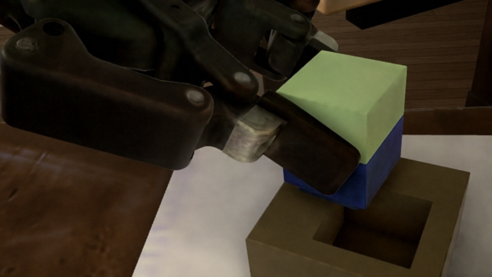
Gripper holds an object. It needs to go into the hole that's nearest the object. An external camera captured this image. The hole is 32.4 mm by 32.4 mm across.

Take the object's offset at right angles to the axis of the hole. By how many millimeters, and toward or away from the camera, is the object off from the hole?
18.9 mm away from the camera.
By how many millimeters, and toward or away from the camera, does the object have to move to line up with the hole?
18.9 mm toward the camera.
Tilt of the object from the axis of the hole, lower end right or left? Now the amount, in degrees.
Right, 1°
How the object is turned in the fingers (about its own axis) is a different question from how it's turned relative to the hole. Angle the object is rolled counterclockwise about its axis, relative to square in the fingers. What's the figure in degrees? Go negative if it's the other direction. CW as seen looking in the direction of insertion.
-7
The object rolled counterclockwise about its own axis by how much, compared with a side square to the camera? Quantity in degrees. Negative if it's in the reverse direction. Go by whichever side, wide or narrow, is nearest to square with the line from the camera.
-26
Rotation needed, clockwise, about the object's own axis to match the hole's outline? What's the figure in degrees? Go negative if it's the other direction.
-7
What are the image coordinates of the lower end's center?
[342, 179]
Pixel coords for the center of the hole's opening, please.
[373, 220]
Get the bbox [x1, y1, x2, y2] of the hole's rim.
[311, 179, 433, 269]
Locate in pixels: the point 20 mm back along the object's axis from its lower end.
[342, 135]
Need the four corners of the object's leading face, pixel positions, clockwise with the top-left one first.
[327, 150], [390, 169], [360, 212], [293, 189]
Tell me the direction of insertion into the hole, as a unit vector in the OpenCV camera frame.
[0.10, 0.80, 0.59]
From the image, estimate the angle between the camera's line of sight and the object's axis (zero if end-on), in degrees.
50°
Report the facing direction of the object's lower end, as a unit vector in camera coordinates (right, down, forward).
[0.11, 0.81, 0.58]
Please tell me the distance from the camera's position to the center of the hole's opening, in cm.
18.8 cm
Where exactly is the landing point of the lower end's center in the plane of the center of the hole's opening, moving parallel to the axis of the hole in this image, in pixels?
[342, 182]
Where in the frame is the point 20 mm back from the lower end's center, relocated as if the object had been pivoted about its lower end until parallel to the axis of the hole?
[343, 135]
